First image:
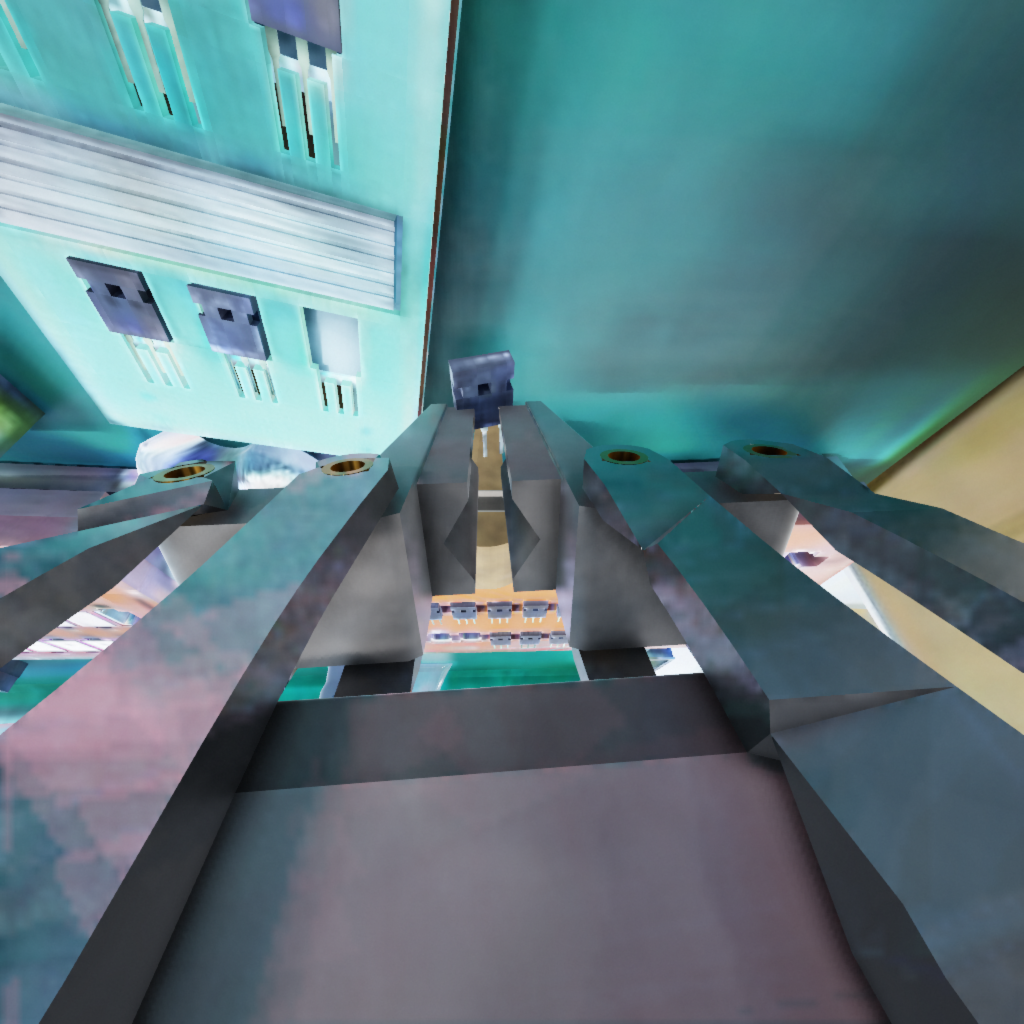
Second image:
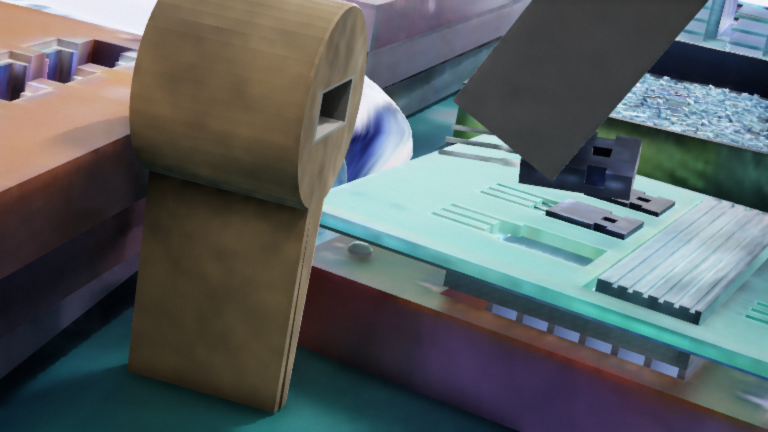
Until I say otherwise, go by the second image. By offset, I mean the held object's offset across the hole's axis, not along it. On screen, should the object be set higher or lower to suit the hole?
higher
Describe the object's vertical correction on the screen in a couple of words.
Move it up
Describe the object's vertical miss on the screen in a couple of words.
Too far down
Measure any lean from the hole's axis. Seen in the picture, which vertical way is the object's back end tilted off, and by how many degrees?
Up, 4°
